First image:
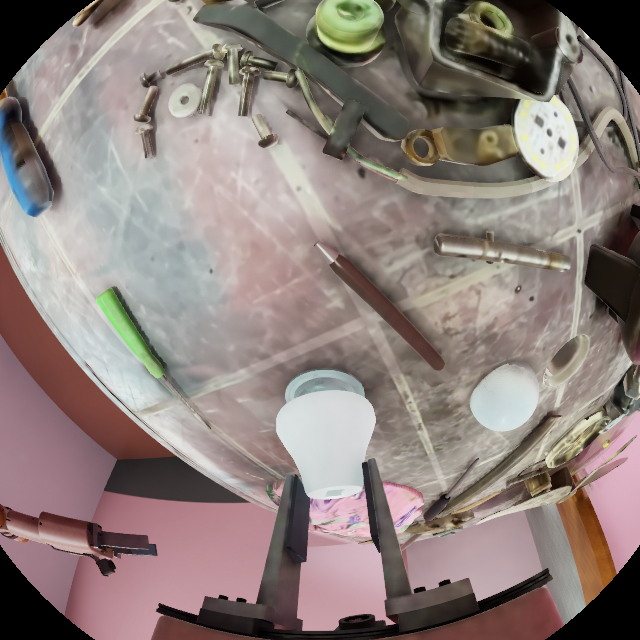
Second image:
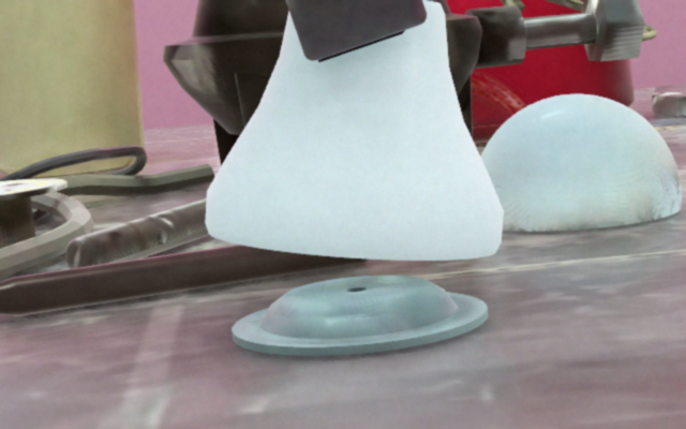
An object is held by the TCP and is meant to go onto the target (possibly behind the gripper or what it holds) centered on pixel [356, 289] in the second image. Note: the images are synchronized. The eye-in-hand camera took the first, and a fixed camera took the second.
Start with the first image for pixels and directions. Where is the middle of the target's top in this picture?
[325, 405]

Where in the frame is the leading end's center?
[325, 417]

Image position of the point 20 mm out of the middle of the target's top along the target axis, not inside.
[325, 431]

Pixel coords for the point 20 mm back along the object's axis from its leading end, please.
[329, 447]

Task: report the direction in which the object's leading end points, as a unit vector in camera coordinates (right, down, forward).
[-0.10, -0.63, 0.77]

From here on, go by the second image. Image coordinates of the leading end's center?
[352, 240]

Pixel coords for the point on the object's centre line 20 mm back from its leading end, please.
[359, 138]

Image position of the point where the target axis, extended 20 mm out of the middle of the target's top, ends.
[347, 189]

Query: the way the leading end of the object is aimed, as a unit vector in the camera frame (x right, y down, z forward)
[-0.06, 0.99, 0.09]

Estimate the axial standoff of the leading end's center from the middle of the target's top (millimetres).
9.9

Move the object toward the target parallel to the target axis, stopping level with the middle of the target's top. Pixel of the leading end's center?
[356, 289]

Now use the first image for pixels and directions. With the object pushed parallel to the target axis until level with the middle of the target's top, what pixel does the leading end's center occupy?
[325, 405]

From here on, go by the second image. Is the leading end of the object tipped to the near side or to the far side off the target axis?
near side

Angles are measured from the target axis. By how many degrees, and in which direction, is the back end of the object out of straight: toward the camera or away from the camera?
2°, away from the camera

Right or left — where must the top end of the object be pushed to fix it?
It must be pushed to the left.

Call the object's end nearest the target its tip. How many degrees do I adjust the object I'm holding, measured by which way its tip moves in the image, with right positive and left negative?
9°
